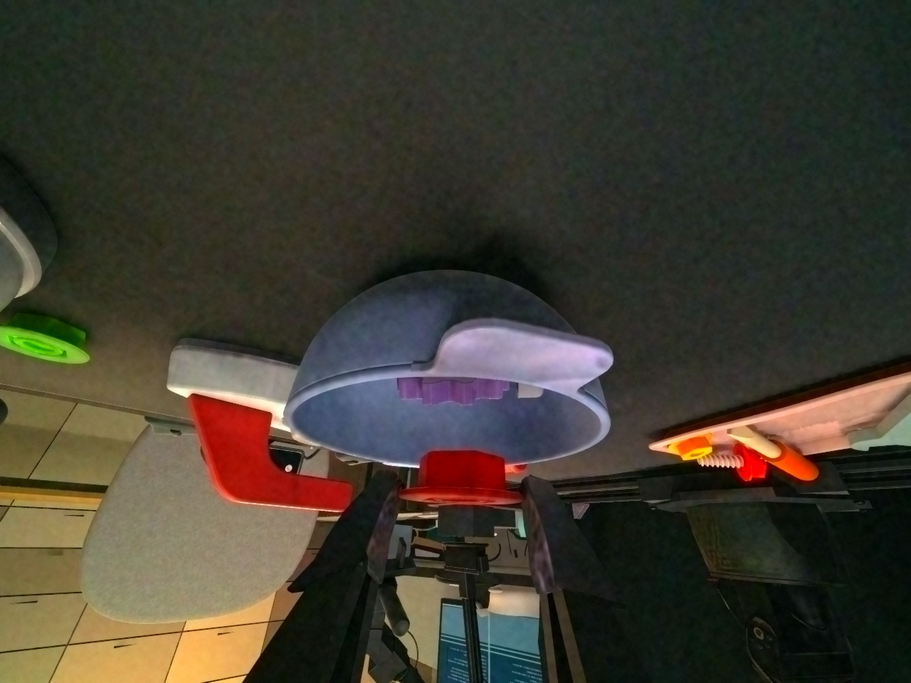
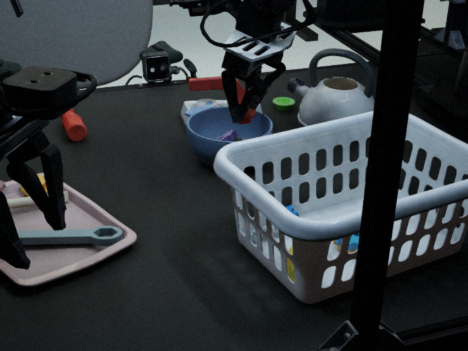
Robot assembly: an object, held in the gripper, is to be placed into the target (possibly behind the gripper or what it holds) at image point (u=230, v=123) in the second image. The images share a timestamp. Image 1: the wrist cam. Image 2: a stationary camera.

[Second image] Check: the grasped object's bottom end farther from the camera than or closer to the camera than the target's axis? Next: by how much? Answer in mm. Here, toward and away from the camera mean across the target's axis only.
15 mm closer
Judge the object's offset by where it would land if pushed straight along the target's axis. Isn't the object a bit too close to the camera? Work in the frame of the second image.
Yes
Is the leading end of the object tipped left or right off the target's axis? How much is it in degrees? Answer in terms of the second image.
1° right
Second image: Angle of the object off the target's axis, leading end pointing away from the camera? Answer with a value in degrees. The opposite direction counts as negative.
-1
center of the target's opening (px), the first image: [446, 437]
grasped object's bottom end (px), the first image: [461, 457]
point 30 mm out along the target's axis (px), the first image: [443, 524]
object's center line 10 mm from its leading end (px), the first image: [460, 492]
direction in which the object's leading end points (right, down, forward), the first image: [0.03, -0.87, 0.49]
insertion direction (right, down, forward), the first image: [0.03, -0.86, 0.51]
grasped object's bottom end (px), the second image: [242, 120]
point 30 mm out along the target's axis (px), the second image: [230, 103]
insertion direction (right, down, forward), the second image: [-0.02, 0.88, 0.47]
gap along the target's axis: 12 mm
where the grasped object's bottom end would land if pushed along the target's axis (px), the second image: [242, 128]
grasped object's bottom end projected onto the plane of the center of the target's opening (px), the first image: [462, 420]
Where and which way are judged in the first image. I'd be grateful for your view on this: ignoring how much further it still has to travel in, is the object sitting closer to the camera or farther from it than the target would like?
closer
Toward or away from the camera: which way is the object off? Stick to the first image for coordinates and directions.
Toward the camera
